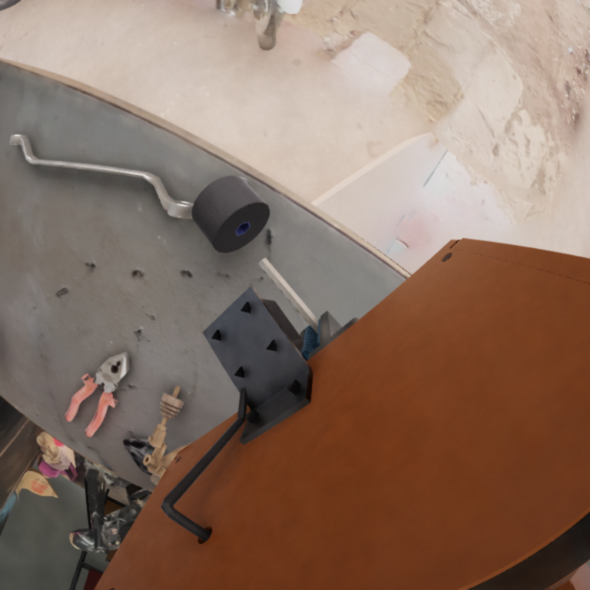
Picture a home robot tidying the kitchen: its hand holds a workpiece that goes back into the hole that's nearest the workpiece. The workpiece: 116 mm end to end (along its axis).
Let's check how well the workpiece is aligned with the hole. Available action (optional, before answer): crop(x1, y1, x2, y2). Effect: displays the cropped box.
crop(180, 190, 290, 300)
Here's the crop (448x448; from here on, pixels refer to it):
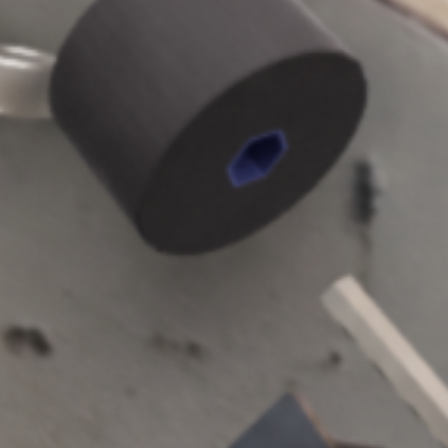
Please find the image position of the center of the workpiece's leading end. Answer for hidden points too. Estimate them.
(334, 288)
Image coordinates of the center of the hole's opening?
(257, 158)
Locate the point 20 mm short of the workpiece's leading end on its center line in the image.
(413, 379)
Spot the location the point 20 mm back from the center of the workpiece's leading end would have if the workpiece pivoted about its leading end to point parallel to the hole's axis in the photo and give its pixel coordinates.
(409, 377)
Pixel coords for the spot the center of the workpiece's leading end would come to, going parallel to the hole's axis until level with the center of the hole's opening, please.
(232, 166)
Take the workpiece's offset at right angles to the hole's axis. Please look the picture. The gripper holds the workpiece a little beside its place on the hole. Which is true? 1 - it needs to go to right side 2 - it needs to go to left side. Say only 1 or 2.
1
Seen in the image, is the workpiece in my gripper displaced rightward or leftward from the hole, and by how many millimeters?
Leftward, 4.4 mm
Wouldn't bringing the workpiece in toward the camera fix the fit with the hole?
No
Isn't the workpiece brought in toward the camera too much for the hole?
Yes
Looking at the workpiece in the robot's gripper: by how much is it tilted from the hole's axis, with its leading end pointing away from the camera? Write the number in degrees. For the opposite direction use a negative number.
-9
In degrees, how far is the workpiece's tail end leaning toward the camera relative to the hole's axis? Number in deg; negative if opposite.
-9
